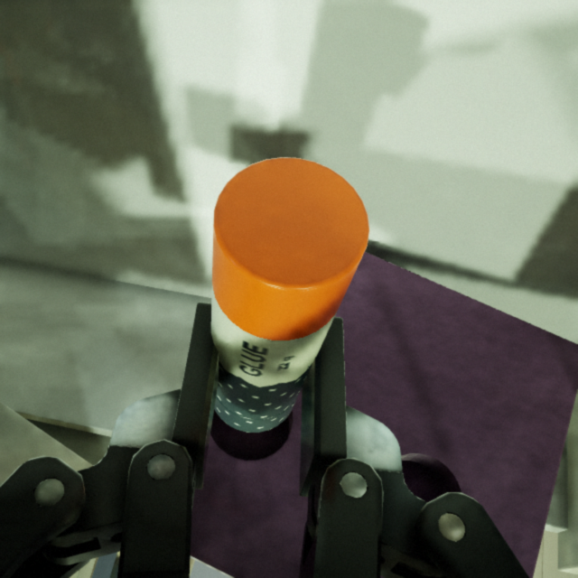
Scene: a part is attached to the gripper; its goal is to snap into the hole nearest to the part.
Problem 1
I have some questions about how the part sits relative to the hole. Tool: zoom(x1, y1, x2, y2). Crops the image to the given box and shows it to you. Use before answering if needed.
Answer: zoom(60, 220, 390, 550)
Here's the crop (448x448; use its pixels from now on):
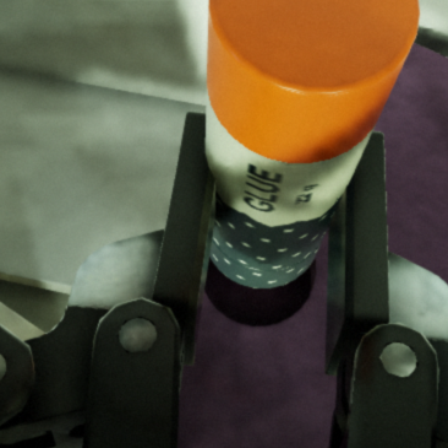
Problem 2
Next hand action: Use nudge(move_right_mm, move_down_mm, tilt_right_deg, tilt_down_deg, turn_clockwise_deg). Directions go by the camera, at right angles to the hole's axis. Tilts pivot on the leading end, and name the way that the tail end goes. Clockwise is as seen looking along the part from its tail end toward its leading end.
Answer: nudge(0.0, 3.8, -1, 1, 0)
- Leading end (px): (262, 230)
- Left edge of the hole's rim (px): (200, 266)
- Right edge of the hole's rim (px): (316, 269)
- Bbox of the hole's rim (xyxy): [200, 212, 316, 326]
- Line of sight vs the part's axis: 17.7°
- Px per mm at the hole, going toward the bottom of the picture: 4.2
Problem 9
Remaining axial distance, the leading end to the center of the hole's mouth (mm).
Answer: Can't tell exactly when looking along the axis: roughly 1 to 23 mm. A side view would settle it.
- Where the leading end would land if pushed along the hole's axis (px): (259, 251)
